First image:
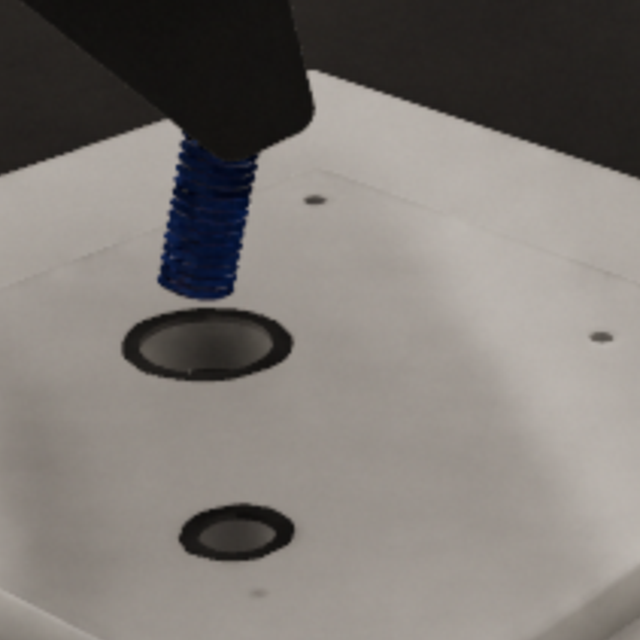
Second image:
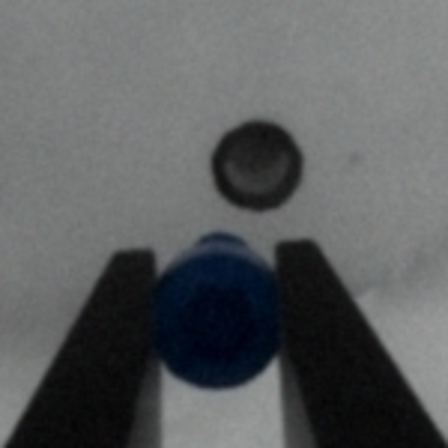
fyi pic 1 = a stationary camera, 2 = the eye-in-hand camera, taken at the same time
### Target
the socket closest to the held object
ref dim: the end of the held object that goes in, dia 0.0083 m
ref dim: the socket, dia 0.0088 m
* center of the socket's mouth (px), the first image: (236, 532)
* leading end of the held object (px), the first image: (195, 287)
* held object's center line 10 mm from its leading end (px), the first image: (211, 202)
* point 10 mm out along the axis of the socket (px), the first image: (231, 455)
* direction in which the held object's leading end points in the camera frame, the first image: [-0.30, 0.85, 0.42]
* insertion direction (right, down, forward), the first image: [-0.08, 0.84, 0.54]
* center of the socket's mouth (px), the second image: (257, 166)
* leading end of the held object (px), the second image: (219, 267)
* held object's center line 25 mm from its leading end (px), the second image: (219, 312)
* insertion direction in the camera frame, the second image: [-0.08, -0.15, 0.98]
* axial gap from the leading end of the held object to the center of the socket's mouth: 28.2 mm
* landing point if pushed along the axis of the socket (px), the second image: (215, 181)
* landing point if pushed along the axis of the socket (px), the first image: (213, 509)

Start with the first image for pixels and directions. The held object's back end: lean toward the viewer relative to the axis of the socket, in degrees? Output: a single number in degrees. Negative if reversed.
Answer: -3

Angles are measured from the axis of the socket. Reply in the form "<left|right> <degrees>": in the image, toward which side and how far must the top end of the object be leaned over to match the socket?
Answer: left 14

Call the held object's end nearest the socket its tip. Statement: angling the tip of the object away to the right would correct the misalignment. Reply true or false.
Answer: true

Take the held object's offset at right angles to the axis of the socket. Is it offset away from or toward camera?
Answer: Away

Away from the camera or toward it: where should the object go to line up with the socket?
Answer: Toward it
